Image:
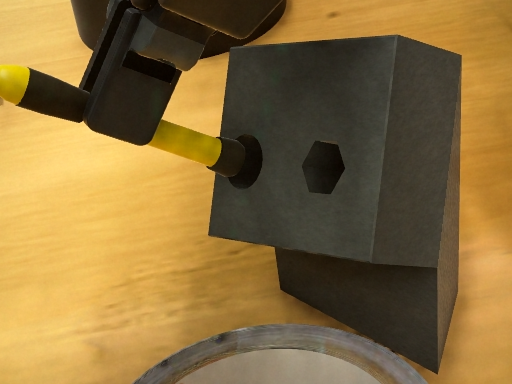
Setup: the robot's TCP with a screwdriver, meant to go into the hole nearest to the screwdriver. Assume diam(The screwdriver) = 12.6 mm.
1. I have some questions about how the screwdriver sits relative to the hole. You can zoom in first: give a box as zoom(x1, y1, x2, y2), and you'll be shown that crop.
zoom(130, 80, 300, 250)
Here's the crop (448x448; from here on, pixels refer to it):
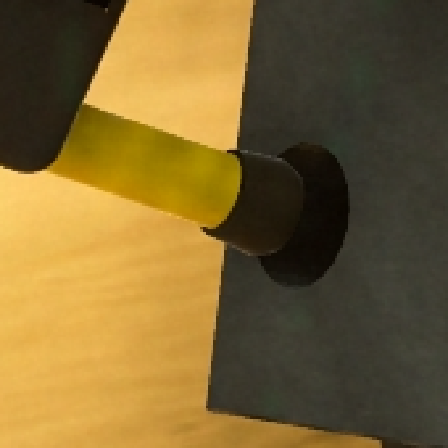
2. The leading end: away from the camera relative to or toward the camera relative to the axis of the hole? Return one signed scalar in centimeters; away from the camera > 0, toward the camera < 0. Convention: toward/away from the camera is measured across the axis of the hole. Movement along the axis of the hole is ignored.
+0.05
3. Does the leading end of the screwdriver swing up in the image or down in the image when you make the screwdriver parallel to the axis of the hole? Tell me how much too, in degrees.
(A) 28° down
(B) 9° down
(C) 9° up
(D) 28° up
C
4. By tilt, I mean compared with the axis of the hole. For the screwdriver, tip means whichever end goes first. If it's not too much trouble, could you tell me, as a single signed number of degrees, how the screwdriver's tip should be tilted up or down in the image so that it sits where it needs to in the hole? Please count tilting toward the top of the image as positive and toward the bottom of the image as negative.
+9°
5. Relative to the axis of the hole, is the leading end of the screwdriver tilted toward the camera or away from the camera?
Toward
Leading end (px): x=279, y=211
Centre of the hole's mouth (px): x=299, y=215
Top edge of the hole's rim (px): x=311, y=142
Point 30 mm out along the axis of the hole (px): x=110, y=185
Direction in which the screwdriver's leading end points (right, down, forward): [0.82, 0.27, 0.50]
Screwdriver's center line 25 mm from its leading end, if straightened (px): x=121, y=187
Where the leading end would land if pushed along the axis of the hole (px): x=297, y=214
